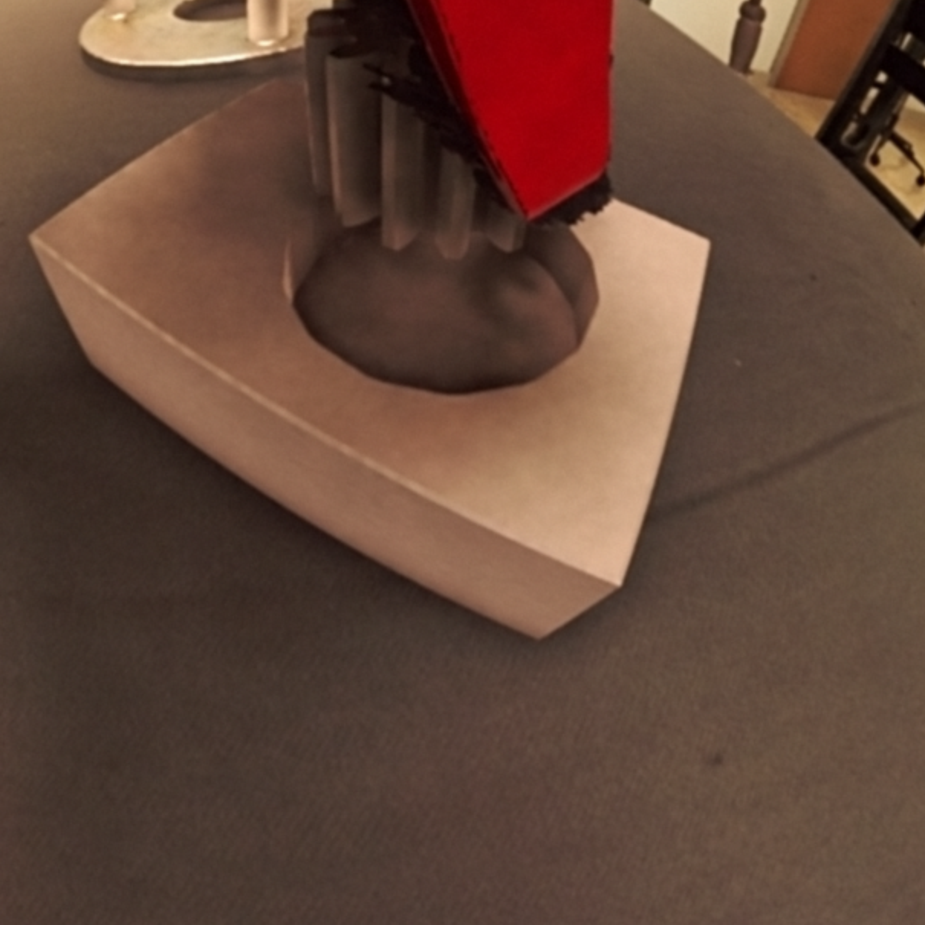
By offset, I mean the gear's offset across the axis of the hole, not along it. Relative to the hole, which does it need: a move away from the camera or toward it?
toward
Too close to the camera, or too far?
Too far.
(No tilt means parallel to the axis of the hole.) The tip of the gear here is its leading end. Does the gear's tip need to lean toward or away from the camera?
It needs to lean toward the camera.
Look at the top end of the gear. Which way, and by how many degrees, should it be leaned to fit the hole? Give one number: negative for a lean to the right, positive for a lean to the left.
-3°
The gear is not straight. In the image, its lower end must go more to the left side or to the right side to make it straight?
left
